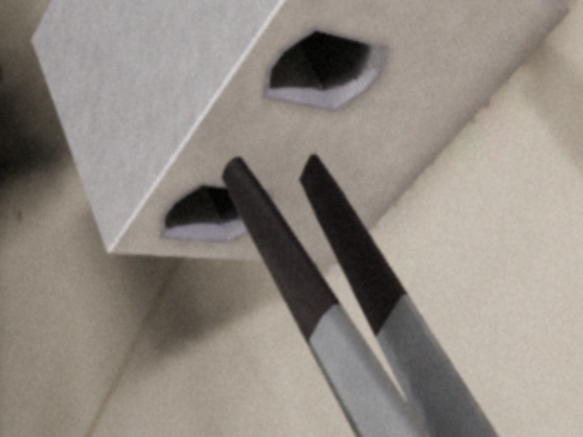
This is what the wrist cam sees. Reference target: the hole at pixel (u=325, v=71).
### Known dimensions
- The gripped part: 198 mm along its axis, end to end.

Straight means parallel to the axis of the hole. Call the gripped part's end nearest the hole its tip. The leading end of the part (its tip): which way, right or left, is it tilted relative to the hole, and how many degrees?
Left, 4°
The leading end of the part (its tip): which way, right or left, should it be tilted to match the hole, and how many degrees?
Right, 4°
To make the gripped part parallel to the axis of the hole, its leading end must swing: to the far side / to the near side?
Near side
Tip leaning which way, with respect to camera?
Away from the camera.
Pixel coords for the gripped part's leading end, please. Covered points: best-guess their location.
(271, 168)
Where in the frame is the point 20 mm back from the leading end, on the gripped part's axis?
(327, 266)
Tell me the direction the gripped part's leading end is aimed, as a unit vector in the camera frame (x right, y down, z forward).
[-0.43, -0.73, 0.53]
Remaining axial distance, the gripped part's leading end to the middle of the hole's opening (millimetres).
12.6 mm
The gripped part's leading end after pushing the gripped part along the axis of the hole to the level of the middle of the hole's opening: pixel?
(242, 108)
